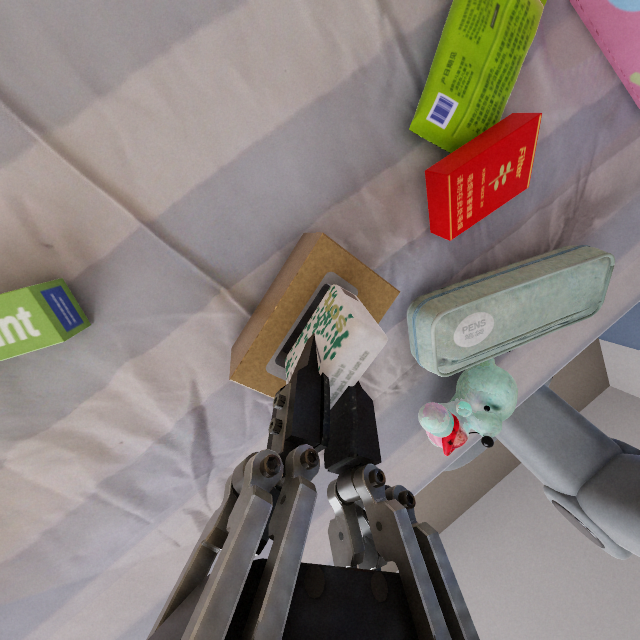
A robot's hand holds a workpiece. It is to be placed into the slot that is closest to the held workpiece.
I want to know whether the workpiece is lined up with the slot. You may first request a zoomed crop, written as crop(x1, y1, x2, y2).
crop(240, 240, 450, 450)
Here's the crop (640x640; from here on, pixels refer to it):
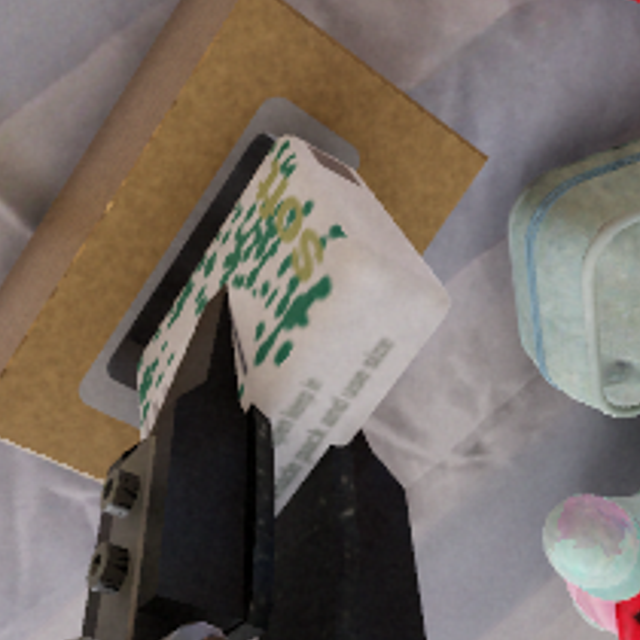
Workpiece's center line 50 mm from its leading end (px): (294, 437)
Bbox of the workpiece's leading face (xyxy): [134, 128, 356, 392]
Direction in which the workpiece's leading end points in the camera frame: [-0.15, -0.44, 0.89]
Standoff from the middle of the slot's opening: 8.1 mm
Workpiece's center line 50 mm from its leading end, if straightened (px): (339, 388)
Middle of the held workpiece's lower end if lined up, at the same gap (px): (230, 289)
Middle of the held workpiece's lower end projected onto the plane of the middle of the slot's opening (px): (230, 257)

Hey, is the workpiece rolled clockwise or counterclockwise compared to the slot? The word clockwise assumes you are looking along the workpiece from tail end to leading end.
Counterclockwise

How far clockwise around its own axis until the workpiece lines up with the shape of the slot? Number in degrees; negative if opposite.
5

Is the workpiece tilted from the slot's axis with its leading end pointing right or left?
Right

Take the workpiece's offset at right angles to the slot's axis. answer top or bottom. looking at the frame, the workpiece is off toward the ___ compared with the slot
top

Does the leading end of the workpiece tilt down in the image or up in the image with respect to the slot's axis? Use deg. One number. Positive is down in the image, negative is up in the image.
-8

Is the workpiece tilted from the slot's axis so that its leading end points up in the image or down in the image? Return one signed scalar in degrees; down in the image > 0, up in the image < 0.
-8
